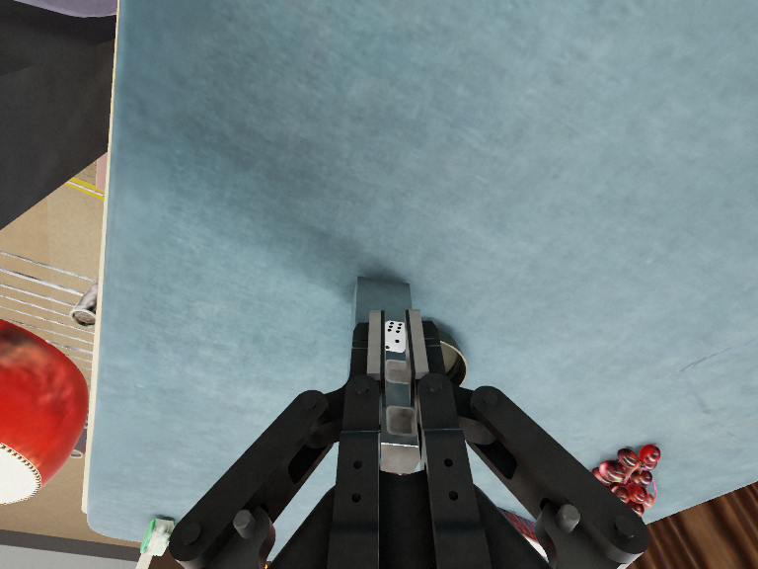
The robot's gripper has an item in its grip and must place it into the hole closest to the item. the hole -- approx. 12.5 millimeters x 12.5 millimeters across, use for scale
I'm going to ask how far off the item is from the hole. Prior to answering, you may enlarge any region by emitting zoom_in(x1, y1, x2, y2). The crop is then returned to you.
zoom_in(350, 320, 450, 420)
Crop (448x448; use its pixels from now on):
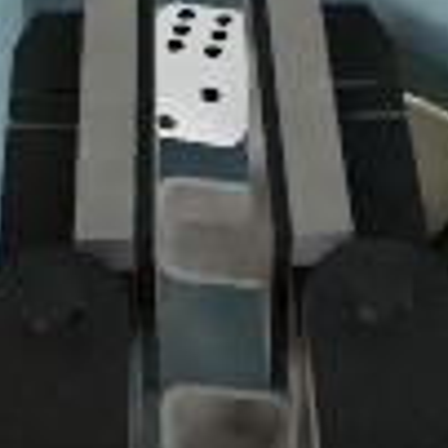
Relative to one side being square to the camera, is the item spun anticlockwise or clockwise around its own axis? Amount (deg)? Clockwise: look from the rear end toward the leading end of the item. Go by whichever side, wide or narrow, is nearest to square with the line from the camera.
14° clockwise
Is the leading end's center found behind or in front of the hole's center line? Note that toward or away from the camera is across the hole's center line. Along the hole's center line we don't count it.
in front
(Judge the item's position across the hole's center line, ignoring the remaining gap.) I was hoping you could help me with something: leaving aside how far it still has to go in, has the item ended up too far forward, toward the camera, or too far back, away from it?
forward
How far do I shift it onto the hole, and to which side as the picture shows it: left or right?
6.0 mm to the right
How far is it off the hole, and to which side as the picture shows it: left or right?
6.0 mm to the left
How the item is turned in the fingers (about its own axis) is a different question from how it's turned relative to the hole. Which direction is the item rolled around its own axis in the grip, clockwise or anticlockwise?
clockwise
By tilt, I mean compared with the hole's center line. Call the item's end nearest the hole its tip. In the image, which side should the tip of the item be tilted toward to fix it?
Left
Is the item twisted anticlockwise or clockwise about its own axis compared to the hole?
clockwise
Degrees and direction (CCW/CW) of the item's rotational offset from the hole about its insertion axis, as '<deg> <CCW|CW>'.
16 CW
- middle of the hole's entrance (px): (219, 231)
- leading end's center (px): (201, 113)
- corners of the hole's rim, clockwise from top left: (164, 182), (268, 194), (275, 282), (167, 270)
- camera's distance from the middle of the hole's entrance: 20.7 cm
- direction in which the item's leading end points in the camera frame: [0.03, 0.83, 0.55]
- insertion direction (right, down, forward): [-0.19, 0.75, 0.63]
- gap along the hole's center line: 22.1 mm
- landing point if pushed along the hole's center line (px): (159, 241)
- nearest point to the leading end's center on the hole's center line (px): (264, 105)
